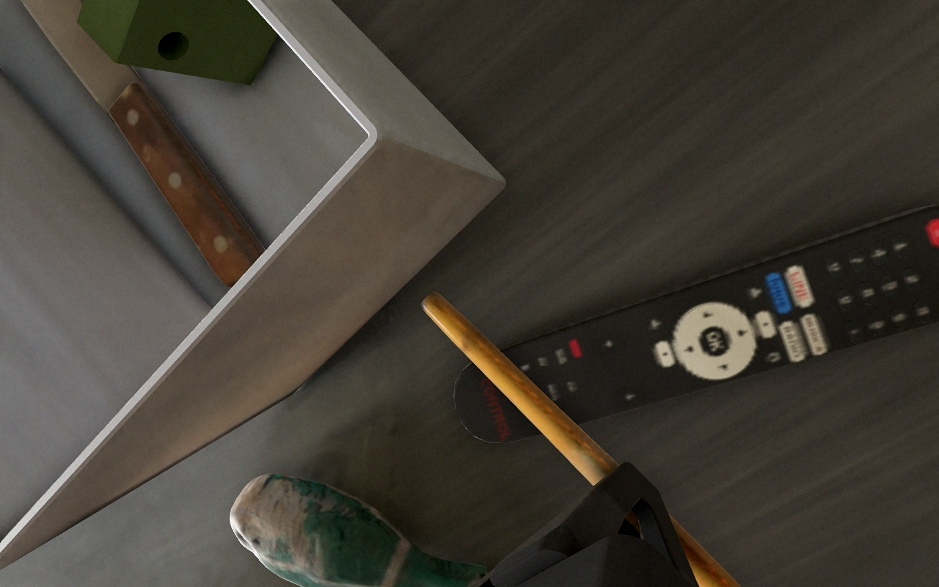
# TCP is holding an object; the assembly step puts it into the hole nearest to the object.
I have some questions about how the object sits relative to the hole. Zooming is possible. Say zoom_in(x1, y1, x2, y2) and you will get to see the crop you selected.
zoom_in(120, 0, 530, 410)
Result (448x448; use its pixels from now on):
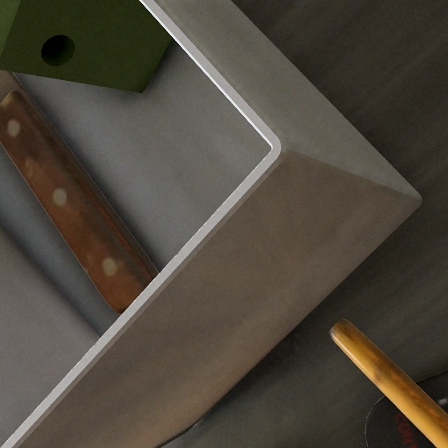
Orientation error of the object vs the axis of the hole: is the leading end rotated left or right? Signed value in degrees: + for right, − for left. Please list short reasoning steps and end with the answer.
Leading end at [335, 325]
30 mm back along its center line: [405, 394]
If it were straight, that would be at [404, 396]
The difference has a component of 2.6 px right
At about 3.31 px/mm, that's 2.6 / 3.31 = 0.8 mm
Its tail end leans asin(0.8 / 30) = 2° that way, so its leading end points left
Final answer: -2
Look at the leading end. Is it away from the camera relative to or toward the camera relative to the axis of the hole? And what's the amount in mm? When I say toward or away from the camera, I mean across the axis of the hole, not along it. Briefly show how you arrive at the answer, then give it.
Leading end at [335, 325], hole at [58, 50]
Gap along the axis ≈ 122.8 mm
Pushed straight in, it lands at [77, 55]
Its miss has a component of 15.7 px away from the camera
Scale that way ≈ 2.6 px/mm
Offset = 15.7 / 2.6 = 6.0 mm
Final answer: away, 6.0 mm
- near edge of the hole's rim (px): [47, 39]
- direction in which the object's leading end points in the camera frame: [-0.71, -0.70, 0.07]
